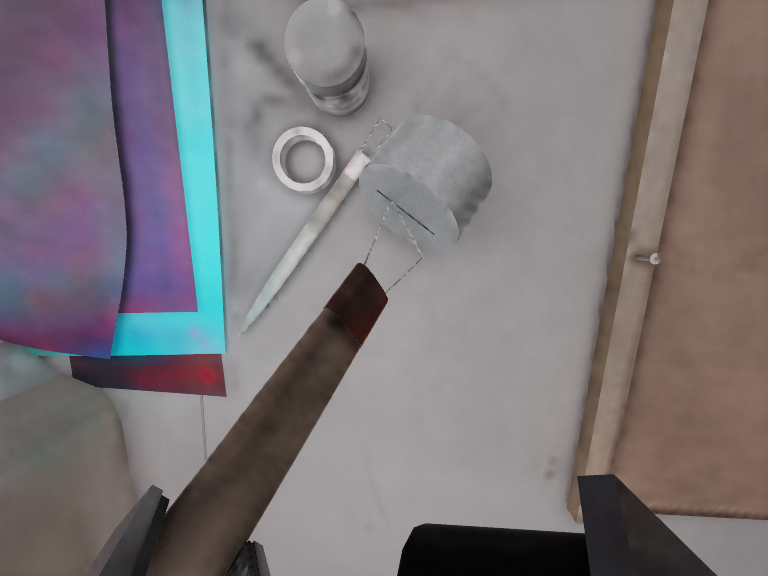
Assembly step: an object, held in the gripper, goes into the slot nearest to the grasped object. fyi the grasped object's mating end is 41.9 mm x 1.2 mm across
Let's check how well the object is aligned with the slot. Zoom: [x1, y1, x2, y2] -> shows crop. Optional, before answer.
[210, 110, 540, 440]
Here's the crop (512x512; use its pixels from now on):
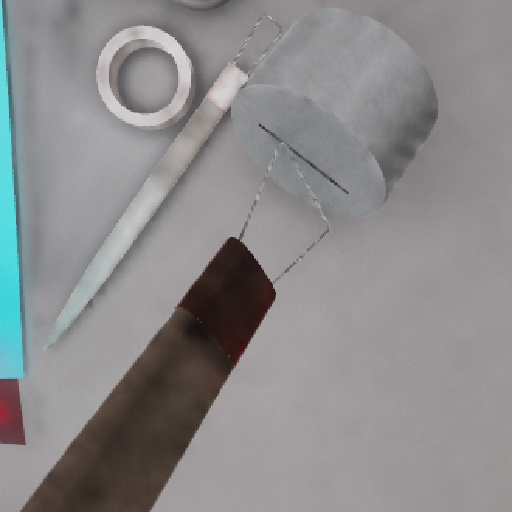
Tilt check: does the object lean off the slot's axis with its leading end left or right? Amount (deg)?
1° left
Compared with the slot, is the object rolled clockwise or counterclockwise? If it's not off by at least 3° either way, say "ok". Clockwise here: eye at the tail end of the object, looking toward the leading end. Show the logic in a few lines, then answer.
Across its leading end, its midline runs from (283, 139) to (330, 226)
Matched to the slot, that would run from (265, 152) to (349, 217)
So it's rolled about 30° clockwise
So: Clockwise
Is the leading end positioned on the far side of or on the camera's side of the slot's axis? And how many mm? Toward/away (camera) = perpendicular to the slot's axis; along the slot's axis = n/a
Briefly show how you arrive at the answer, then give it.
Leading end at (308, 185), slot at (304, 159)
Gap along the axis ≈ 6.1 mm
Pushed straight in, it lands at (316, 173)
Its miss has a component of 4.0 px away from the camera
Scale that way ≈ 1.22 px/mm
Offset = 4.0 / 1.22 = 3.3 mm
So: 3.3 mm to the far side
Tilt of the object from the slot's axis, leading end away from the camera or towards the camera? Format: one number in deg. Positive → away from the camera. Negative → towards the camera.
23
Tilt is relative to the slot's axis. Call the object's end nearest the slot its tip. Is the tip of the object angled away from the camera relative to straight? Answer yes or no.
yes
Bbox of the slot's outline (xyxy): [258, 124, 348, 193]
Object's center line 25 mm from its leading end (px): (281, 225)
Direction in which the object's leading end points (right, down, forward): [0.43, -0.68, 0.60]
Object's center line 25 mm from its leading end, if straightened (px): (271, 235)
